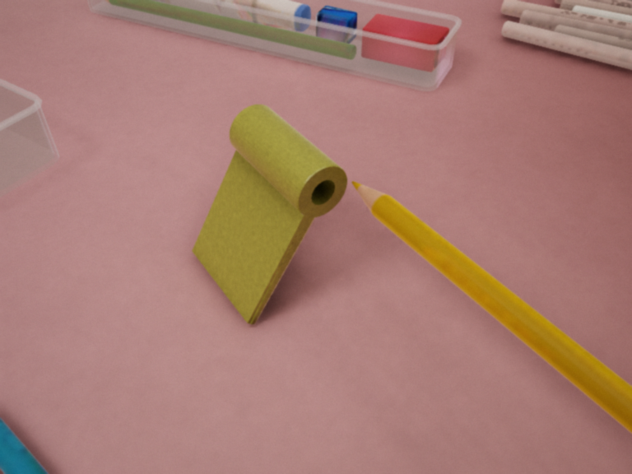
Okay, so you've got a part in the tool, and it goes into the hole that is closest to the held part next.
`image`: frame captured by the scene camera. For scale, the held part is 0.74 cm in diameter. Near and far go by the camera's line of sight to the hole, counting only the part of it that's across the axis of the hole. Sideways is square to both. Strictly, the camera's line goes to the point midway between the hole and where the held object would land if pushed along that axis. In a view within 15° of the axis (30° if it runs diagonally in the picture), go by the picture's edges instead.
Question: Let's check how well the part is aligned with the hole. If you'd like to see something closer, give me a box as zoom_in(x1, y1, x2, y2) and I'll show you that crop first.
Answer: zoom_in(290, 120, 450, 280)
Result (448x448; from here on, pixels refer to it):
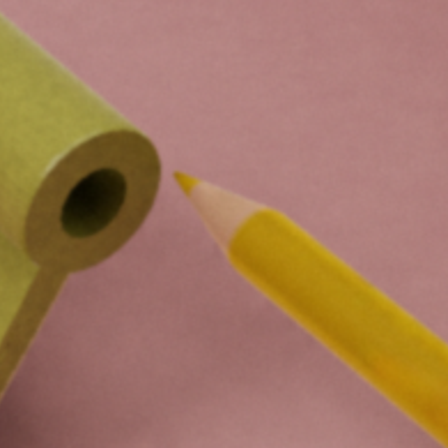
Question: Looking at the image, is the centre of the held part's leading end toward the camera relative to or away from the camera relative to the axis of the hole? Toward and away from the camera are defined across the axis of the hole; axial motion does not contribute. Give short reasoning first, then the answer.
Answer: Leading end at (175, 173), hole at (94, 203)
Gap along the axis ≈ 0.3 mm
Pushed straight in, it lands at (173, 172)
Its miss has a component of 40.1 px away from the camera
Scale that way ≈ 5.91 px/mm
Offset = 40.1 / 5.91 = 6.8 mm
=> away
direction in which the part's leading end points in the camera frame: [-0.58, -0.56, 0.59]
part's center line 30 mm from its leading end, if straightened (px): (366, 335)
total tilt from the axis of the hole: 1 degree
